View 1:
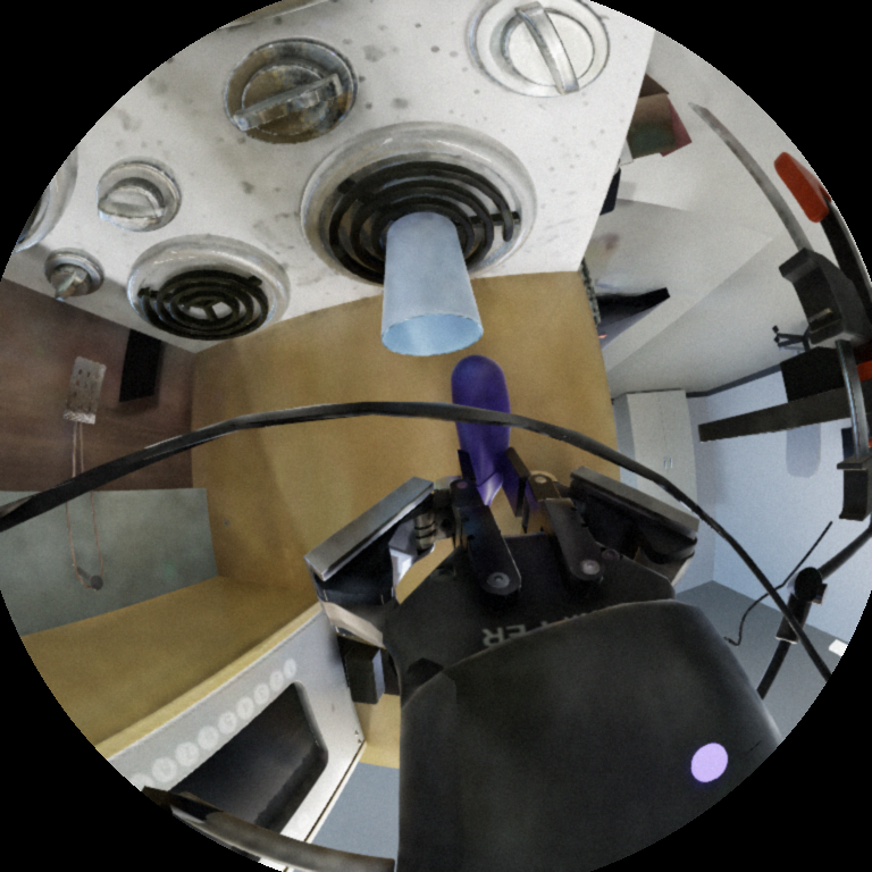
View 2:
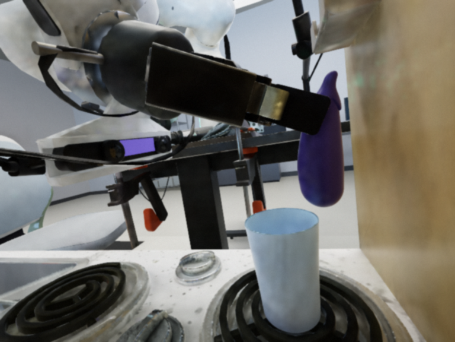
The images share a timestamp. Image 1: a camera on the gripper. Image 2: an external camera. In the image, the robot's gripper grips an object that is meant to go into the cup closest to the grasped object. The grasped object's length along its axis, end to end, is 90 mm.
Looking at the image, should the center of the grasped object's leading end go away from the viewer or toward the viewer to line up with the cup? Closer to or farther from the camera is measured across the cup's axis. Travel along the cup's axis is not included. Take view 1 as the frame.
Toward
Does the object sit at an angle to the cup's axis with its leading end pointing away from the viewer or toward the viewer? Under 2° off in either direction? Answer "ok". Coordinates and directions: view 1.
Toward
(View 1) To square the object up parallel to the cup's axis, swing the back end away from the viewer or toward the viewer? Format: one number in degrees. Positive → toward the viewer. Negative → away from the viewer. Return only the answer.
5
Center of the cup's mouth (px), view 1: (432, 337)
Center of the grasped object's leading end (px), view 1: (474, 355)
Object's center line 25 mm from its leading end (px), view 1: (479, 399)
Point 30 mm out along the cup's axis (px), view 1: (438, 398)
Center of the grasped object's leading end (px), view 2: (322, 206)
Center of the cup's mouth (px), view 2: (279, 219)
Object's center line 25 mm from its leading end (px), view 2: (322, 172)
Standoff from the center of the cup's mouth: 1.1 mm
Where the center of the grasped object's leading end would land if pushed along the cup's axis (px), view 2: (322, 207)
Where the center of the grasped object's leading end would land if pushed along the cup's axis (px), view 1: (473, 353)
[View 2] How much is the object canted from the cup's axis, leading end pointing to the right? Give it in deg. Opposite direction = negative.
-5
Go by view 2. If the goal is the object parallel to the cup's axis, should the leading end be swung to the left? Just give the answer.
No
